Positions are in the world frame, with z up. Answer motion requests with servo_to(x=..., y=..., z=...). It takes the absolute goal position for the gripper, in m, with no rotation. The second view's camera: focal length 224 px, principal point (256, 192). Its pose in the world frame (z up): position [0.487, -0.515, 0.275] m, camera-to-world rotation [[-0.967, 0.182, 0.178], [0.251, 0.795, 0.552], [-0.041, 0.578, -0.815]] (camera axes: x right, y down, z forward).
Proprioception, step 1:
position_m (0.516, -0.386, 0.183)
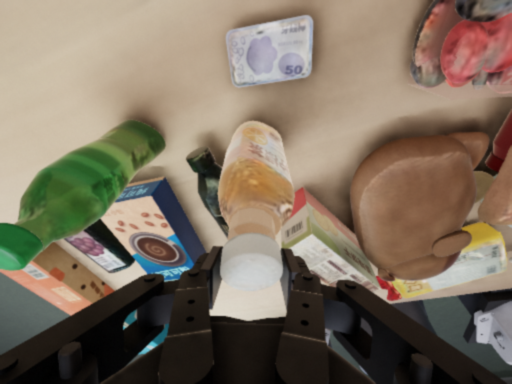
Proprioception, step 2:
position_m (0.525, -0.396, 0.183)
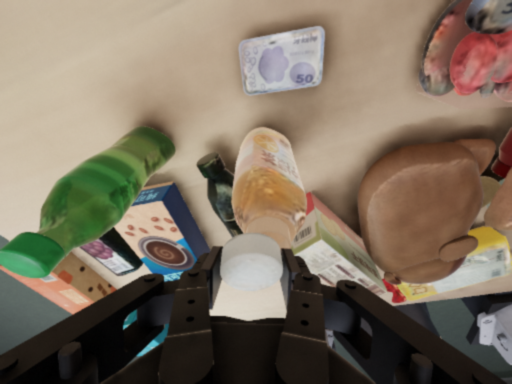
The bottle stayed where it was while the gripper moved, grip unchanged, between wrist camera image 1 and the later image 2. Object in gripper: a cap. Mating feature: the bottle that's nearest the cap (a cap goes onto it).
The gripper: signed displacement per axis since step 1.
(0.009, -0.010, 0.000)
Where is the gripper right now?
(0.525, -0.396, 0.183)
